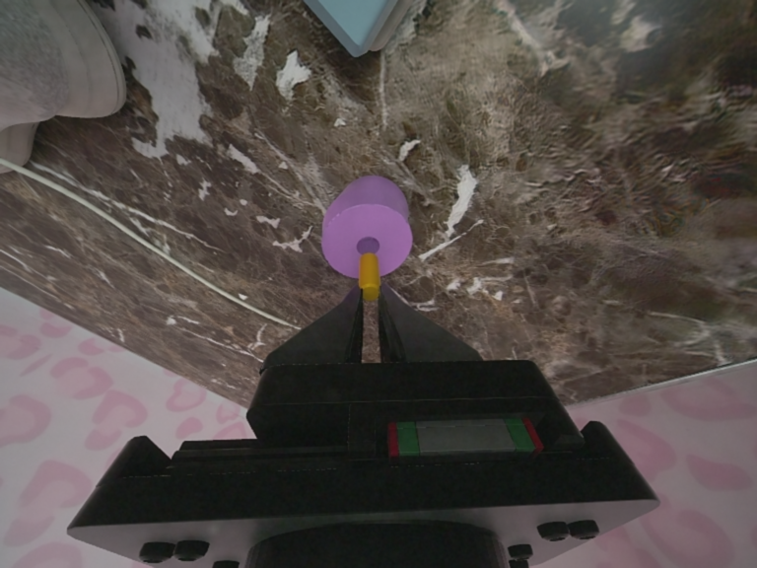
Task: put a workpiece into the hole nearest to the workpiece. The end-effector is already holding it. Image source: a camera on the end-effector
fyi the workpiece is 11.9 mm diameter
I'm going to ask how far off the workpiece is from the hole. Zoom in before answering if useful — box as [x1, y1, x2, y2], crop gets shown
[310, 220, 410, 320]
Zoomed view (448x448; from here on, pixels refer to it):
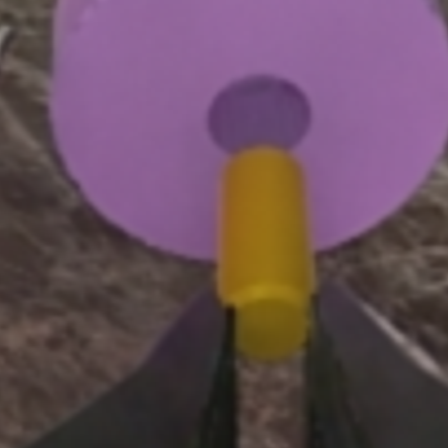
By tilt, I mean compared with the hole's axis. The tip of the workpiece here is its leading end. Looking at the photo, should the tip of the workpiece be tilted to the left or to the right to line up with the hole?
To the left.
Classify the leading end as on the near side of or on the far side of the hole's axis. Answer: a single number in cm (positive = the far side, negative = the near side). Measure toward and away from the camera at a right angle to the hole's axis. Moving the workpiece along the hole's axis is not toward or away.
0.42
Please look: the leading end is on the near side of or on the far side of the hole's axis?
Far side
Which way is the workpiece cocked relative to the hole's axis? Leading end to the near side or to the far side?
Far side
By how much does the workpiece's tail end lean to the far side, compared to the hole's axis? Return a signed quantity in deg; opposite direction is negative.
-7
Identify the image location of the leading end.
(262, 179)
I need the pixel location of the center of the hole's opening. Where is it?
(259, 119)
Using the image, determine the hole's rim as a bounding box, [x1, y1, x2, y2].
[207, 75, 311, 160]
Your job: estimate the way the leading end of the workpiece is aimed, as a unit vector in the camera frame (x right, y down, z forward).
[-0.05, -0.63, 0.78]
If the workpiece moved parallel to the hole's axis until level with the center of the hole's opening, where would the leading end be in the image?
(257, 143)
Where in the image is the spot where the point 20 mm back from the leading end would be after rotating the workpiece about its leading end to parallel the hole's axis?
(279, 278)
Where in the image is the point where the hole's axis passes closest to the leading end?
(265, 155)
